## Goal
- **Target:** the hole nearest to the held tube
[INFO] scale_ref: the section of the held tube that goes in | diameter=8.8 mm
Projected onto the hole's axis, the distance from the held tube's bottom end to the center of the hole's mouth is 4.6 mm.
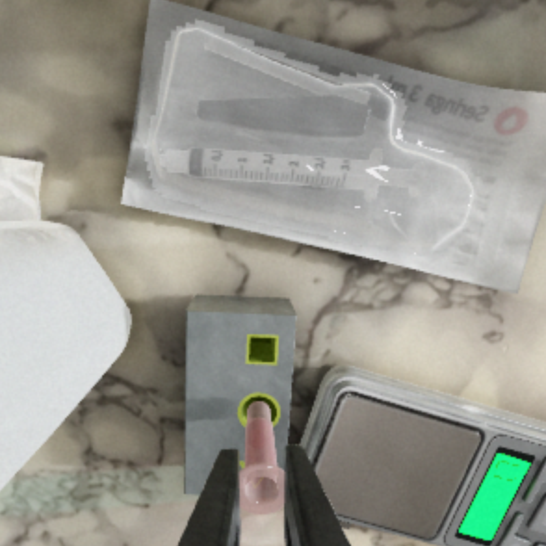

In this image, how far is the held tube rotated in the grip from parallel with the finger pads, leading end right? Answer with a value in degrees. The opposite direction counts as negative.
-0.7
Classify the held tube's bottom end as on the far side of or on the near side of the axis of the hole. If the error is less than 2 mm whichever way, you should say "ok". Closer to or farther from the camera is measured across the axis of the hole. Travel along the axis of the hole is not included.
near side
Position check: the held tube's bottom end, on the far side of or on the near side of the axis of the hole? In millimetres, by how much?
3.3 mm to the near side
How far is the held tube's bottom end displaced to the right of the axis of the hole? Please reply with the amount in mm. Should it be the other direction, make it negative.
-0.1
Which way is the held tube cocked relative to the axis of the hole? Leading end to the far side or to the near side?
near side
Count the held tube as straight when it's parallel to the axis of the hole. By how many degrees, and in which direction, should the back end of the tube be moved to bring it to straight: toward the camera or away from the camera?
4.0°, toward the camera
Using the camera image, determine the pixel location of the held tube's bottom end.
[258, 411]
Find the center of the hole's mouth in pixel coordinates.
[259, 412]
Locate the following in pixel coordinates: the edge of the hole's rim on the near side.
[258, 396]
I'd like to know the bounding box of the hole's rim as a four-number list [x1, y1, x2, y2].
[241, 396, 276, 428]
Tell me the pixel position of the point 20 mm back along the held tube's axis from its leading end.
[260, 454]
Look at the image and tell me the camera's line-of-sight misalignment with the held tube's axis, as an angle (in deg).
35.3
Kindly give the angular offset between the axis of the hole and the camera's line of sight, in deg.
31.5
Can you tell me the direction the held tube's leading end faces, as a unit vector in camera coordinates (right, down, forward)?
[0.00, -0.25, 0.97]
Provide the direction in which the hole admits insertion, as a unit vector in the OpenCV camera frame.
[0.01, -0.19, 0.98]
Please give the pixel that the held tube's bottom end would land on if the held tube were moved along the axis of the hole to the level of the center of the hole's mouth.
[258, 404]
